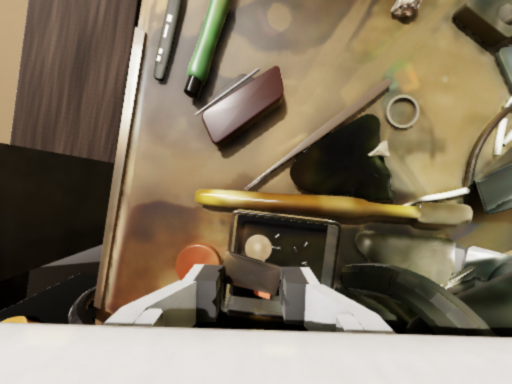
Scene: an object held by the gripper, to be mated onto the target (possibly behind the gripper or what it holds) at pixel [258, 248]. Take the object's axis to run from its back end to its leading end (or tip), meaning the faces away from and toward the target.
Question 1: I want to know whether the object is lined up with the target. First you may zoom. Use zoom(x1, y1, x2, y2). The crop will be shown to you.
zoom(200, 210, 300, 310)
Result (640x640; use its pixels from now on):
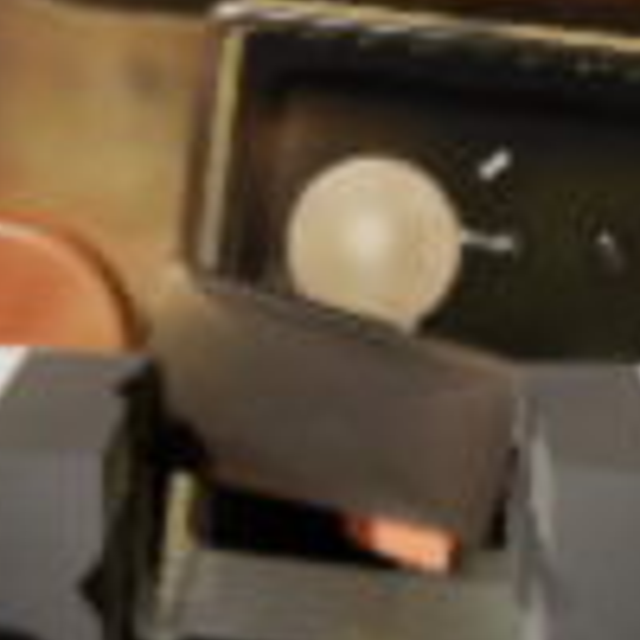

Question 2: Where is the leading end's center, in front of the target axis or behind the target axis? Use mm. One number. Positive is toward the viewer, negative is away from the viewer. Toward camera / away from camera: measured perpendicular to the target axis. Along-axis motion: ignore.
0.1

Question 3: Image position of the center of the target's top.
(374, 246)

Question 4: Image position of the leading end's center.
(331, 396)

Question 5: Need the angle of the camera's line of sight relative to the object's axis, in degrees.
29°

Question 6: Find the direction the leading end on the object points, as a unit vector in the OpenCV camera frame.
[0.00, -0.04, 1.00]

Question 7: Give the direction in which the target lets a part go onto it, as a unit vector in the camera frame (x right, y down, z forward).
[0.01, -0.02, 1.00]

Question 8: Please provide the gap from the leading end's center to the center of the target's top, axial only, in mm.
33.4 mm

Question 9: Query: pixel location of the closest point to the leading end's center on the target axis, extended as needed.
(378, 399)

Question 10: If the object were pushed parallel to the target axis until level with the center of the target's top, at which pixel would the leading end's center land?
(341, 244)
